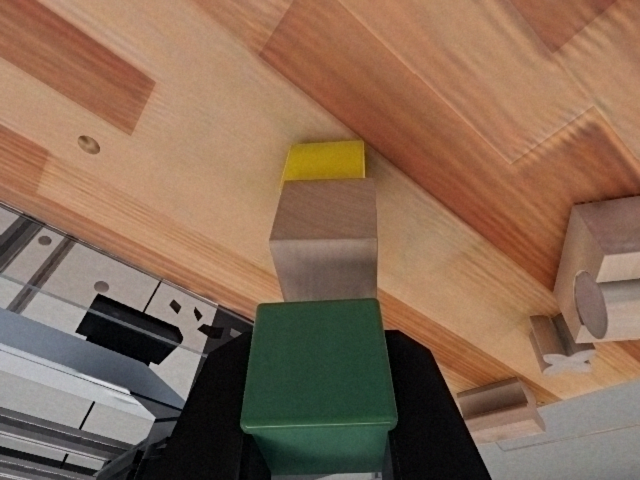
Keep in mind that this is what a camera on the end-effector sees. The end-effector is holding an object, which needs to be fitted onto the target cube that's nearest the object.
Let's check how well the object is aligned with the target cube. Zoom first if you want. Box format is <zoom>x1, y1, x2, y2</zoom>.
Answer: <zoom>160, 140, 500, 480</zoom>
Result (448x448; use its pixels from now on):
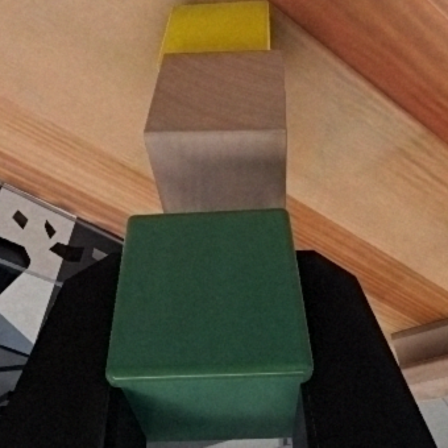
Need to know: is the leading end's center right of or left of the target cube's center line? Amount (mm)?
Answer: 0.1 mm left
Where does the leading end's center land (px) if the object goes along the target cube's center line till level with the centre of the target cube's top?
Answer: (219, 180)
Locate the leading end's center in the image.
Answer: (212, 254)
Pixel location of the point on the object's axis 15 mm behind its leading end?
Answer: (213, 329)
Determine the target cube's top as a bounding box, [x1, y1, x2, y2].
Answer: [141, 133, 287, 219]
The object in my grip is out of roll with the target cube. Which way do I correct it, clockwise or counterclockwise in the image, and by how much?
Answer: Counterclockwise, by 1.7°.
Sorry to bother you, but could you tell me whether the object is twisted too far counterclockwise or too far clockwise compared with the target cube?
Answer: Clockwise
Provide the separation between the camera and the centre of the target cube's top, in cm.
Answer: 11.1 cm
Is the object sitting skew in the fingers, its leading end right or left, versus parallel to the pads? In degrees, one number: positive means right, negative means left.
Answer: -0.1
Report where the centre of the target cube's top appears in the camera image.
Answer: (219, 180)
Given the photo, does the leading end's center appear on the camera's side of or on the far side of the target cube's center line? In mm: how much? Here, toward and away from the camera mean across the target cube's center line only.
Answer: 0.1 mm to the far side
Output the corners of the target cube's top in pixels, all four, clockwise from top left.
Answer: (141, 134), (287, 133), (286, 219), (163, 218)
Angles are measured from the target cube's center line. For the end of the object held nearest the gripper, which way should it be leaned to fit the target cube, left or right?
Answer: left
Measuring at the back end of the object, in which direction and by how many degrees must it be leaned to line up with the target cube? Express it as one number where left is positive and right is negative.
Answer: +5.1°
